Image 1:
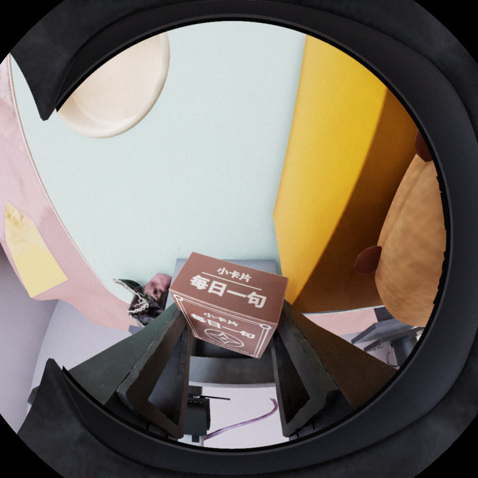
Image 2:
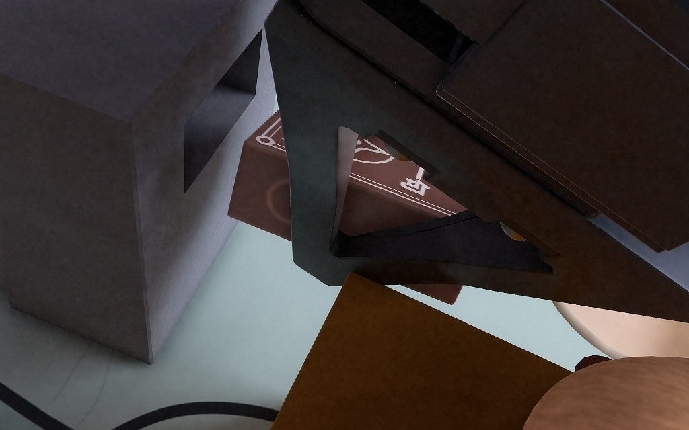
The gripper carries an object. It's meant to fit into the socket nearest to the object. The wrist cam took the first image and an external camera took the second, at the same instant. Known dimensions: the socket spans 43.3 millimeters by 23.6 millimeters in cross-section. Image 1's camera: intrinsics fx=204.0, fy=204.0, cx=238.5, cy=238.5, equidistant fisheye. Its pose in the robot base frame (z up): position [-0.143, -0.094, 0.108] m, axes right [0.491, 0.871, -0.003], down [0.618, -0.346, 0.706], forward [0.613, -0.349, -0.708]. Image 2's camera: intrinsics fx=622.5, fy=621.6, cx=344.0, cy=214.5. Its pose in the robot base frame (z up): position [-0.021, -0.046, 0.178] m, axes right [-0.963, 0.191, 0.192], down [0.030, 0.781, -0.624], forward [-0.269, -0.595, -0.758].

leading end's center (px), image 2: (266, 147)
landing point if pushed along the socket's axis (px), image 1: (232, 340)
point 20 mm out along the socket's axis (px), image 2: (297, 135)
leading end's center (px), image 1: (231, 333)
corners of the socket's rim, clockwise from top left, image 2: (263, 26), (255, 95), (184, 194), (184, 124)
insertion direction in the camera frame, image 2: [-0.93, -0.36, 0.06]
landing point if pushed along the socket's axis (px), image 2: (211, 126)
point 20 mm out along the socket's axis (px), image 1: (218, 330)
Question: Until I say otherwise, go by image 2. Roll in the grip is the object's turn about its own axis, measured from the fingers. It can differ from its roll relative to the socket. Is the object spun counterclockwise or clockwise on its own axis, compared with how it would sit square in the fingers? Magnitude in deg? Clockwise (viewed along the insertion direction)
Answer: 20.5° clockwise
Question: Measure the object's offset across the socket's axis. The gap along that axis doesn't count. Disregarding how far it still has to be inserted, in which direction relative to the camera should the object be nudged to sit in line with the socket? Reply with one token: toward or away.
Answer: away
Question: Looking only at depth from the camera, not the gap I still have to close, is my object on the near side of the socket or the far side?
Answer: It's on the near side.
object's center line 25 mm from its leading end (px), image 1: (230, 317)
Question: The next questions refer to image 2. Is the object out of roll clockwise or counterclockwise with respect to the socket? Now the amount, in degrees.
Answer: 18.3° clockwise
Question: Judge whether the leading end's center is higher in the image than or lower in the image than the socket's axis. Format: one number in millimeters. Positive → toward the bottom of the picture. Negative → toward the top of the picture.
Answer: 5.4
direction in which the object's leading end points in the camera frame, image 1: [-0.01, 0.71, 0.71]
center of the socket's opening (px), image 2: (224, 108)
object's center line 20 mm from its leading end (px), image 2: (341, 176)
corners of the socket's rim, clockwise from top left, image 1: (189, 322), (254, 324), (255, 358), (186, 355)
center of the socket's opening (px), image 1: (220, 340)
